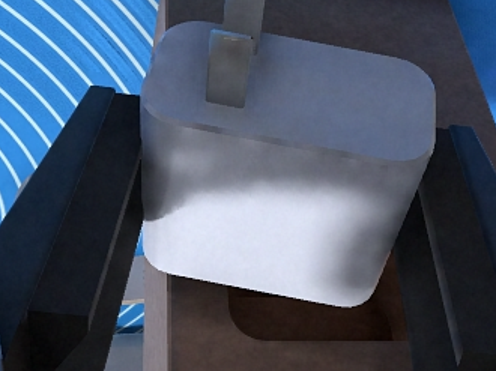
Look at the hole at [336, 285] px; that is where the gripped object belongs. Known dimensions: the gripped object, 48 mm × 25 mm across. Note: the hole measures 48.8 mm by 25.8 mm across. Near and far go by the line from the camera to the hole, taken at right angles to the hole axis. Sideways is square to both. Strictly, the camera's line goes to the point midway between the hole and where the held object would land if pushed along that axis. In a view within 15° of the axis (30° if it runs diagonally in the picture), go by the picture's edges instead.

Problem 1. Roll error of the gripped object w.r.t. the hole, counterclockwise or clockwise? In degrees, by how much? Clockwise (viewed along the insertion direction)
Clockwise, 14.5°

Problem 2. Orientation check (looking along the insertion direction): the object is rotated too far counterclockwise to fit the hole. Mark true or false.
False

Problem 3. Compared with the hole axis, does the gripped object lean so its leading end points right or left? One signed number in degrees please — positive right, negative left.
5.7

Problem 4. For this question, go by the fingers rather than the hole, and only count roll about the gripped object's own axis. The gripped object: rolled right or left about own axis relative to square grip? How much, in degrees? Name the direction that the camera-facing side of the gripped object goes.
Left, 5.5°

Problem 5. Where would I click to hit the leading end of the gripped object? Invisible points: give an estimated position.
(264, 237)

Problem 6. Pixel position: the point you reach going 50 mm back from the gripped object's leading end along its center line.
(297, 65)

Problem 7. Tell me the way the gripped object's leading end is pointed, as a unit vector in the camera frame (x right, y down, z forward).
[-0.12, 0.68, 0.72]

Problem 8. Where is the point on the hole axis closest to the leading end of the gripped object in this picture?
(350, 259)

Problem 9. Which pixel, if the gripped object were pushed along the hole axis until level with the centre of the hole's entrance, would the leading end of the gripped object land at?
(253, 264)

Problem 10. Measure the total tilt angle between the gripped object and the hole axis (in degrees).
6.0°
